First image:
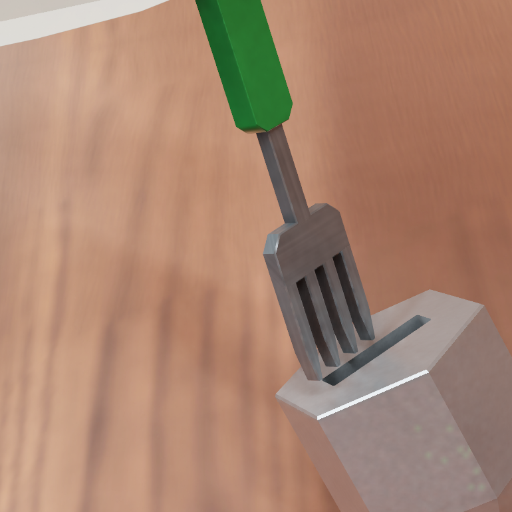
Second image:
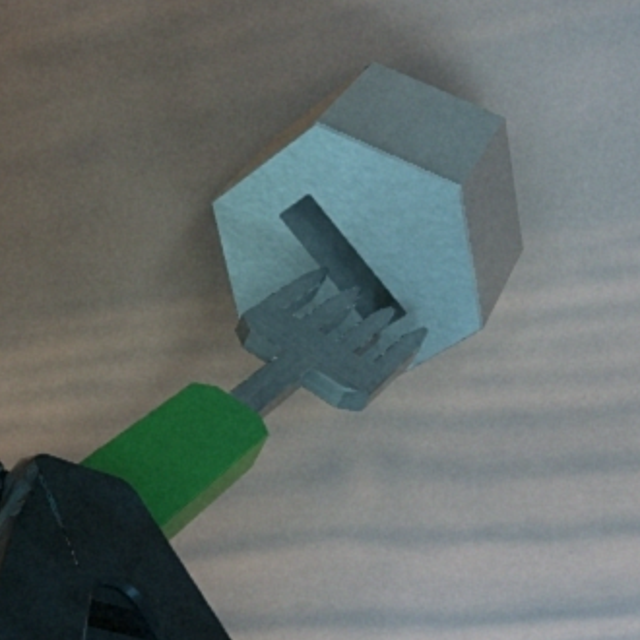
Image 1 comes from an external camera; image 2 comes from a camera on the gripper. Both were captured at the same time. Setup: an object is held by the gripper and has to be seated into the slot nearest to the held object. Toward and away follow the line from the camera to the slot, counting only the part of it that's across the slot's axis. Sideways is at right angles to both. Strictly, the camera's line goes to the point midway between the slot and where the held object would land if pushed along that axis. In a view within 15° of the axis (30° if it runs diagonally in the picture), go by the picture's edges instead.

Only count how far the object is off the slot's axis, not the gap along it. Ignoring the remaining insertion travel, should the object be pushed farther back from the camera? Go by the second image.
No.

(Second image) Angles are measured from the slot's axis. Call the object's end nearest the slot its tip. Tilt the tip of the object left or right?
Left

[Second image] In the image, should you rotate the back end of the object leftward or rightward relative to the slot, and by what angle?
Rightward, 8°

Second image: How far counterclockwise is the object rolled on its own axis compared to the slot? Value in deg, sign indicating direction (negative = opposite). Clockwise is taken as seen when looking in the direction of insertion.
27

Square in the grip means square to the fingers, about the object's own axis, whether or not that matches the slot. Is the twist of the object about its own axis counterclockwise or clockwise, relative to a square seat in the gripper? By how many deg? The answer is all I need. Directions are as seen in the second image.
Counterclockwise, 20°

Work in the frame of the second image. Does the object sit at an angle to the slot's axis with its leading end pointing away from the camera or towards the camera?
Away
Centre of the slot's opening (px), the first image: (376, 349)
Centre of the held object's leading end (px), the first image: (342, 359)
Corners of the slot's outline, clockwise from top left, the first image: (320, 380), (417, 314), (431, 319), (333, 386)
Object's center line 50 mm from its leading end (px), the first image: (271, 136)
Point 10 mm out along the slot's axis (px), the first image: (354, 310)
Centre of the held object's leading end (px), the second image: (371, 305)
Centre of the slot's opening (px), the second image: (342, 264)
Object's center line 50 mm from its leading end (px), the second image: (237, 412)
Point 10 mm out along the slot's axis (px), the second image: (322, 291)
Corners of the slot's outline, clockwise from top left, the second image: (277, 215), (309, 192), (408, 314), (374, 334)
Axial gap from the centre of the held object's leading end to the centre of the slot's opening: 2.9 mm
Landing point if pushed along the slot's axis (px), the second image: (376, 297)
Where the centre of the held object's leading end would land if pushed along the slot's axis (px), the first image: (348, 370)
